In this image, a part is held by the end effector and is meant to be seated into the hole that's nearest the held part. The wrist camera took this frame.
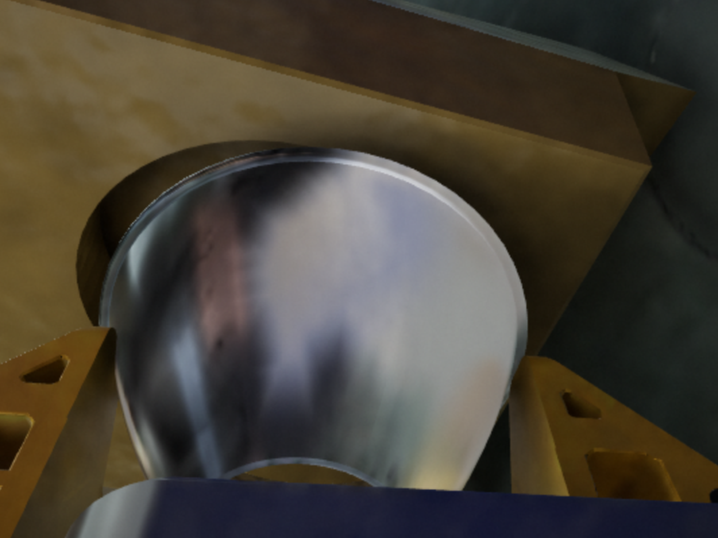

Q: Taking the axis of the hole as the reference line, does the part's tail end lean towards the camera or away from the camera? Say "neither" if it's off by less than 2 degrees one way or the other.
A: towards

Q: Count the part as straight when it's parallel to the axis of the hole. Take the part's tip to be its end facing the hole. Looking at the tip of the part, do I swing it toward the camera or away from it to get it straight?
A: Toward

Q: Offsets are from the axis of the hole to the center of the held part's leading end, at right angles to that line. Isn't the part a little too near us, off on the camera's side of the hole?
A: Yes

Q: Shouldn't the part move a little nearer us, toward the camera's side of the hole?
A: No

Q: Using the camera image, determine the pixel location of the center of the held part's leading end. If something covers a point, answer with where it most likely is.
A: (315, 339)

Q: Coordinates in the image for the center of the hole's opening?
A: (270, 299)

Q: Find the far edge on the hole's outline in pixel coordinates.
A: (258, 418)

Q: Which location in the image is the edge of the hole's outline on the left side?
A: (76, 277)

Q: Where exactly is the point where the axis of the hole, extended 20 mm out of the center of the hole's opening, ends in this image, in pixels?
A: (259, 375)

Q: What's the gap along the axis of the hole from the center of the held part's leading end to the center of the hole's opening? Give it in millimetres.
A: 18 mm

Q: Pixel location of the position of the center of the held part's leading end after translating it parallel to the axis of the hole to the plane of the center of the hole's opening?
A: (322, 271)

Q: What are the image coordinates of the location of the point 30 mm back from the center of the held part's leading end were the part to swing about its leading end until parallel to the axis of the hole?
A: (302, 482)
